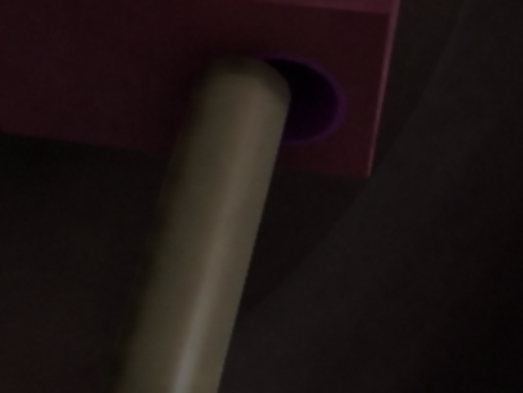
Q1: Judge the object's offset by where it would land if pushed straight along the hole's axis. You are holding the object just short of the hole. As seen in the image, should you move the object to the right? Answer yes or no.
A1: Yes

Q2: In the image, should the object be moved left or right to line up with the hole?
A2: Right

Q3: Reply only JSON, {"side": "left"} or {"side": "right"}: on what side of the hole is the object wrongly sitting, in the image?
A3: {"side": "left"}
